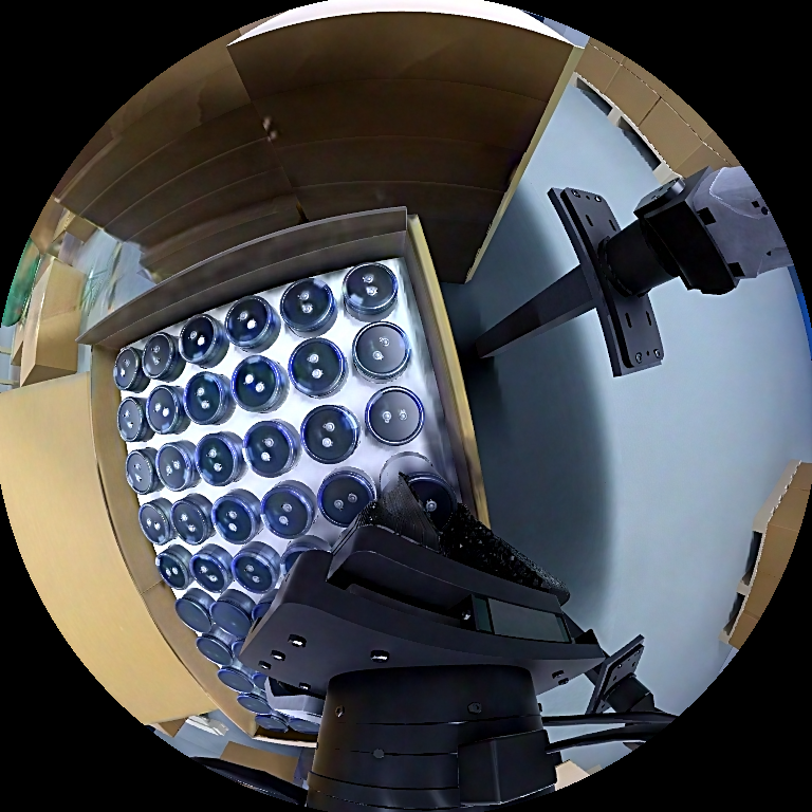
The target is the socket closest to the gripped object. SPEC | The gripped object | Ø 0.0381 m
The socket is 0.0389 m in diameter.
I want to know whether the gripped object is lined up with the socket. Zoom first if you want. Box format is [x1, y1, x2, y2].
[330, 420, 450, 540]
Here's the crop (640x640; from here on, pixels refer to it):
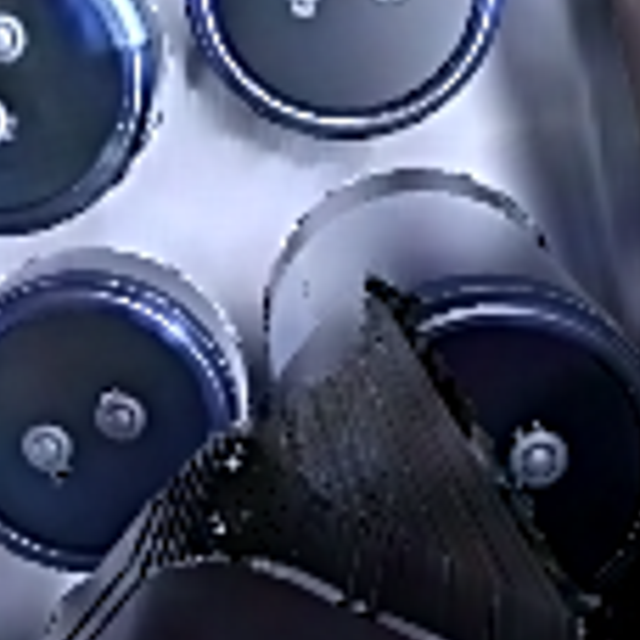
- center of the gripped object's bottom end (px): (417, 334)
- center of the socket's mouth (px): (414, 313)
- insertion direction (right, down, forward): [-0.10, 0.03, 0.99]
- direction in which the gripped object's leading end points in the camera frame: [-0.14, -0.03, 0.99]

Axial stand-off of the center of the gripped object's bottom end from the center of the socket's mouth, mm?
Unclear when looking along the axis: about 0 to 15 mm. A look from the side would help.
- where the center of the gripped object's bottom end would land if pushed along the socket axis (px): (409, 318)
